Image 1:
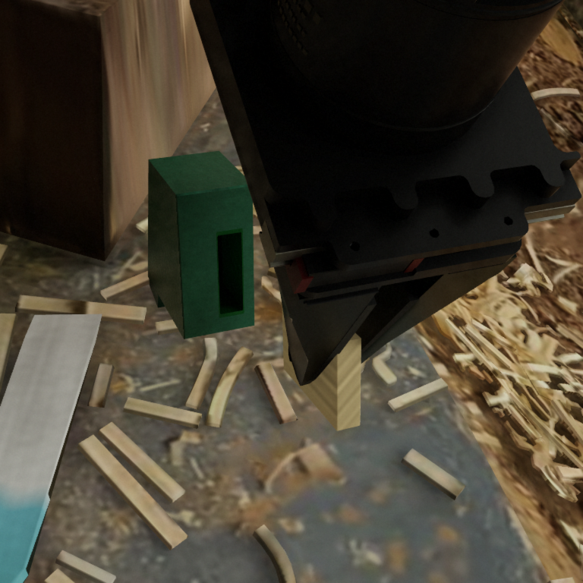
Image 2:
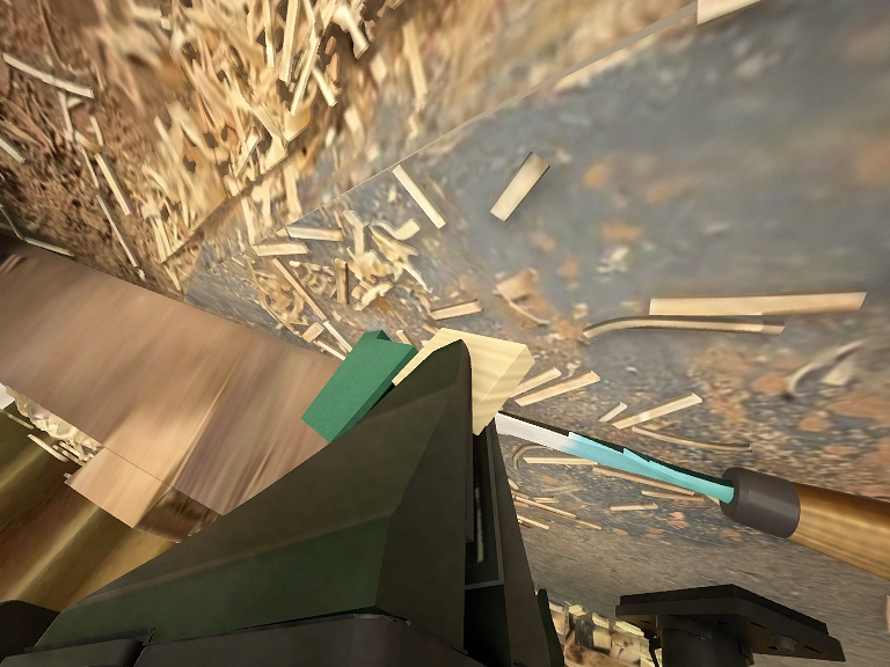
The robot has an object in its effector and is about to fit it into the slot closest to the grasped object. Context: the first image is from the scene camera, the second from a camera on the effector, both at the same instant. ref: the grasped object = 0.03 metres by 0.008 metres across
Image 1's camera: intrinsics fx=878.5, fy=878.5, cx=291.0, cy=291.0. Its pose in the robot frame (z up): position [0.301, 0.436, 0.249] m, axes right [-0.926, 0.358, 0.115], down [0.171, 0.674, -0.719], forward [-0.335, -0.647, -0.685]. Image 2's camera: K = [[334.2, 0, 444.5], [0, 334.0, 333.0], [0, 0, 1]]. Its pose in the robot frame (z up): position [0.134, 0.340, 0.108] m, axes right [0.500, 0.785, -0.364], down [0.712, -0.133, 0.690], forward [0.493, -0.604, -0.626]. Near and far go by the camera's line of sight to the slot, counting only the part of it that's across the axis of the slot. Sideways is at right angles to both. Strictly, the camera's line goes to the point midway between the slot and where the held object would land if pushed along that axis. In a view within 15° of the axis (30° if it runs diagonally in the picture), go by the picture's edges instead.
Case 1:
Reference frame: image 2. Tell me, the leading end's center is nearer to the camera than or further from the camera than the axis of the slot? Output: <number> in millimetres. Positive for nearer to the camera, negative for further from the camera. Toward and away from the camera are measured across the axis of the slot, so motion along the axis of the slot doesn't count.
7

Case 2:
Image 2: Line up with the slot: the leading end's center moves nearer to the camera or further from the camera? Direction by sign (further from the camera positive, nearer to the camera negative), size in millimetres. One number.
7

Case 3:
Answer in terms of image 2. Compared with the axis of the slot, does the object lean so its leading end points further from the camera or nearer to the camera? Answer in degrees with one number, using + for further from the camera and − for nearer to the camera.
2.3

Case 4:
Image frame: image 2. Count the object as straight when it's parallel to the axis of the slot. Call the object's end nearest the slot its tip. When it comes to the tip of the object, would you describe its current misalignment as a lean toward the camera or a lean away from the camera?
Away

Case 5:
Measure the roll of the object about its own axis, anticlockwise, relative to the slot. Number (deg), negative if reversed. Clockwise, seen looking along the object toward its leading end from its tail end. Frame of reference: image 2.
-0.4

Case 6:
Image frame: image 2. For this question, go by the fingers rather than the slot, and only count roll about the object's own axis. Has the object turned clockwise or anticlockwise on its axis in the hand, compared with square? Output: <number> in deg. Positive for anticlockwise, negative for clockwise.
-0.2

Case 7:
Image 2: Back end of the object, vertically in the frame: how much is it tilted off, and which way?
4.5°, down

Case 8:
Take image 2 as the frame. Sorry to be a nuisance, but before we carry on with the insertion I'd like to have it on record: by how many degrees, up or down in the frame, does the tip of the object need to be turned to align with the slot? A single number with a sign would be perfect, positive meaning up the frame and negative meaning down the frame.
-4.5°
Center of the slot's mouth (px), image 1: (230,274)
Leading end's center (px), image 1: (293,327)
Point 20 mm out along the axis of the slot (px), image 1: (249,299)
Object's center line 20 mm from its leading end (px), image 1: (316,352)
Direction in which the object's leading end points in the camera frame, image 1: [-0.38, -0.36, 0.86]
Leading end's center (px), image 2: (423,359)
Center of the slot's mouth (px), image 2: (393,394)
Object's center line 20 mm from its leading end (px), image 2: (453,370)
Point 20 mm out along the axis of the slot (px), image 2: (419,404)
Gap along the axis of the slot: 23 mm
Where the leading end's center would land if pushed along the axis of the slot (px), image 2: (392,353)
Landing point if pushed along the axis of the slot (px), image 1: (269,298)

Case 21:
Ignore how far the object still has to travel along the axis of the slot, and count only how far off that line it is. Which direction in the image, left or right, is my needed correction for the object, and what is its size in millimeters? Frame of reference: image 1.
Left, 6 mm

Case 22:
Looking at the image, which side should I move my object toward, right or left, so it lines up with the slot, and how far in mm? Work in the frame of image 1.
Left, 6 mm
